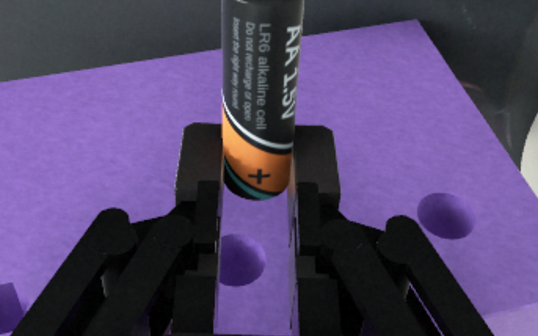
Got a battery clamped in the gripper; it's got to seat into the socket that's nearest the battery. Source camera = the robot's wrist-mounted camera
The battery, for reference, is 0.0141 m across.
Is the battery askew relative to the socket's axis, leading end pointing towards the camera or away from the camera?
Towards
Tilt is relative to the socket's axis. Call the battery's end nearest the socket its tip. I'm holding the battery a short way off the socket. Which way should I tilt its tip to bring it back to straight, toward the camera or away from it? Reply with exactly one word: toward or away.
away
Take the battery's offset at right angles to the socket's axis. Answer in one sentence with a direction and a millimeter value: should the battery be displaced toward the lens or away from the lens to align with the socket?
It should be displaced 3.0 mm away from the lens.
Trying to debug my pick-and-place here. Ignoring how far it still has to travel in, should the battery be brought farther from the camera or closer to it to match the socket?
Farther
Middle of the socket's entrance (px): (235, 259)
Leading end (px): (256, 181)
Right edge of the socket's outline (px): (266, 260)
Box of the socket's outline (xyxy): [204, 234, 265, 286]
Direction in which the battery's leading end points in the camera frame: [-0.02, 0.77, 0.64]
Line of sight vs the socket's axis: 33.4°
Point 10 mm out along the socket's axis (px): (236, 235)
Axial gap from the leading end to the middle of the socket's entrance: 33.7 mm
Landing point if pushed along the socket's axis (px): (251, 271)
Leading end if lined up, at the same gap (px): (237, 169)
